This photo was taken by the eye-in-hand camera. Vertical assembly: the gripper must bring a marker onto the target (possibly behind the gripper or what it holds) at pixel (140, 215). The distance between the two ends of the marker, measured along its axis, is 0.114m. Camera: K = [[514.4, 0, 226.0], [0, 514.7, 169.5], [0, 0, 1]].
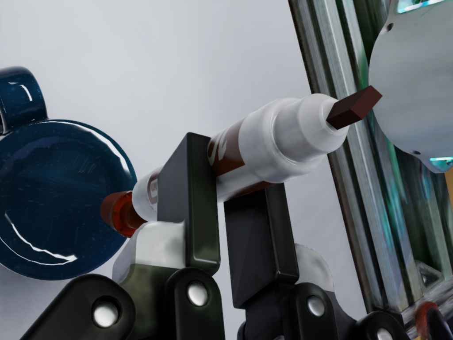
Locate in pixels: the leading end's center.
(155, 198)

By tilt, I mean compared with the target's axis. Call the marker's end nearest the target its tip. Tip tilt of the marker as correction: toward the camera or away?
As correction, the tip should be tilted 6° toward the camera.

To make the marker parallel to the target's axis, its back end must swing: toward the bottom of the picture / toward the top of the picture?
down

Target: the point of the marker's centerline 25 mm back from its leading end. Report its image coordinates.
(180, 186)

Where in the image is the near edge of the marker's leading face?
(131, 193)

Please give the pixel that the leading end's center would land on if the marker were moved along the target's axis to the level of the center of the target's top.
(144, 196)

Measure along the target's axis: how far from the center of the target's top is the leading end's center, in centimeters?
1.08 cm

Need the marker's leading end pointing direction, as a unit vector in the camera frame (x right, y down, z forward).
[-0.45, 0.20, 0.87]
